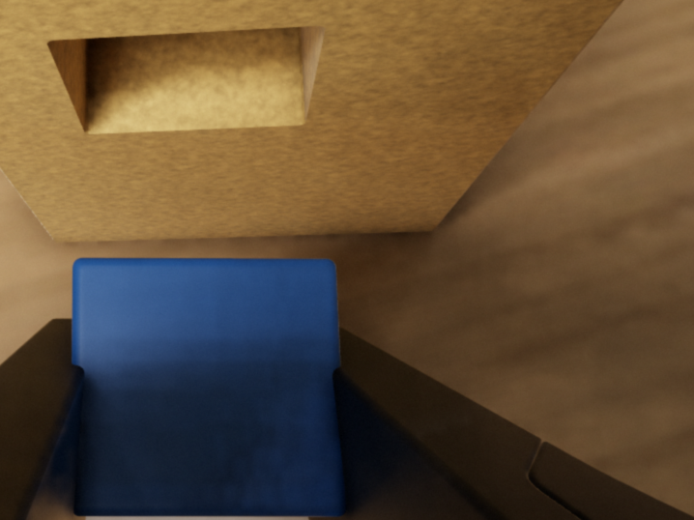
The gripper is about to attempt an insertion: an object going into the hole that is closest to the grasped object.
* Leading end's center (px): x=192, y=278
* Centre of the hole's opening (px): x=189, y=87
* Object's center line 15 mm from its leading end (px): x=194, y=418
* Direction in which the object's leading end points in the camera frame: [0.00, -0.98, 0.20]
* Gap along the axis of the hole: 19.7 mm
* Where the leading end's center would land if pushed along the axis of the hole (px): x=188, y=108
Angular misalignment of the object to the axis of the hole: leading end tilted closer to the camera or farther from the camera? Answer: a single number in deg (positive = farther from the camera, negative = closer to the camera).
-2.1
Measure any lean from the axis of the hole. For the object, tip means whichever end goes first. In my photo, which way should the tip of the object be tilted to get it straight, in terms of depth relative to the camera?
Away from the camera
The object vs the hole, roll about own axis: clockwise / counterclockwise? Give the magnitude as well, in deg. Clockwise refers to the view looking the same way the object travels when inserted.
7.6° clockwise
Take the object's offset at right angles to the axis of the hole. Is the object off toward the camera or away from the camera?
away from the camera
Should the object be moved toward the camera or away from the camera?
toward the camera
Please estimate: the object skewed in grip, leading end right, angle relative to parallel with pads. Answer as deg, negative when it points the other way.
0.0
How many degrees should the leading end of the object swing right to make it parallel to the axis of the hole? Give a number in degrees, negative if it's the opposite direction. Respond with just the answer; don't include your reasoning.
-0.4
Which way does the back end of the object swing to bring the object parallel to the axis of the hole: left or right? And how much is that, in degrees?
0.4° right
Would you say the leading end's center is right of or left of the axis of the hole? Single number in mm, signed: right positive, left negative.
-0.2
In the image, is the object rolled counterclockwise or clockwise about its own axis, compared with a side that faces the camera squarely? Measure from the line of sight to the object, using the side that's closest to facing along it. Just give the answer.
Clockwise
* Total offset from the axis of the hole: 6.1 mm
